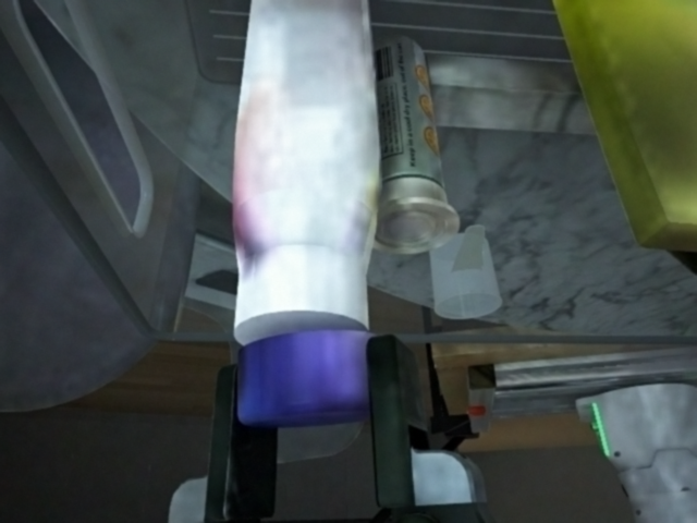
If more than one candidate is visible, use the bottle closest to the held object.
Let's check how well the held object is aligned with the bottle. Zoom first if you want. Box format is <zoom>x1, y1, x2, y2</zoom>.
<zoom>140, 180, 460, 500</zoom>
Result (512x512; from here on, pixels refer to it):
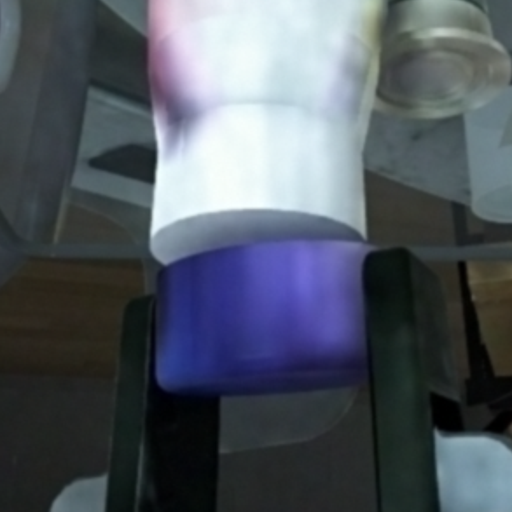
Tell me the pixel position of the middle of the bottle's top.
(259, 250)
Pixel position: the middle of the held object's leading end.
(277, 269)
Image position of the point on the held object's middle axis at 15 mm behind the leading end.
(282, 362)
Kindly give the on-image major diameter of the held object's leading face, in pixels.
240 px
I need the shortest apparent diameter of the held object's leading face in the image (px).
55 px
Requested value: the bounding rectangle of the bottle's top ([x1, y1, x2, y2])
[149, 209, 366, 283]
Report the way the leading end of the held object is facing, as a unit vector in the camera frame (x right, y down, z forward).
[-0.08, -0.92, 0.39]
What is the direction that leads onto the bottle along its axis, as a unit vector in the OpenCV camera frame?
[-0.03, -0.88, 0.48]
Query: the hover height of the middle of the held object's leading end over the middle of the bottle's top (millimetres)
3.2 mm
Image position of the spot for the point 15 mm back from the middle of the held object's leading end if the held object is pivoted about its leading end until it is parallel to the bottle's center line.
(277, 361)
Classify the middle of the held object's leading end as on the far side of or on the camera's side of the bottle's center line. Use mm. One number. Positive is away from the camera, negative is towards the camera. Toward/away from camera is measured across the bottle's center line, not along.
+0.5
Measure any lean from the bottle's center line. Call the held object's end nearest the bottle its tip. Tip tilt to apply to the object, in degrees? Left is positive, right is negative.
-3°
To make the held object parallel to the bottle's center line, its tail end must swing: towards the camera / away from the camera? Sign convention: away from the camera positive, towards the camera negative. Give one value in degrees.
-5
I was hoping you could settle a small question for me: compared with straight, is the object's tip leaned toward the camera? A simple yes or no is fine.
Yes
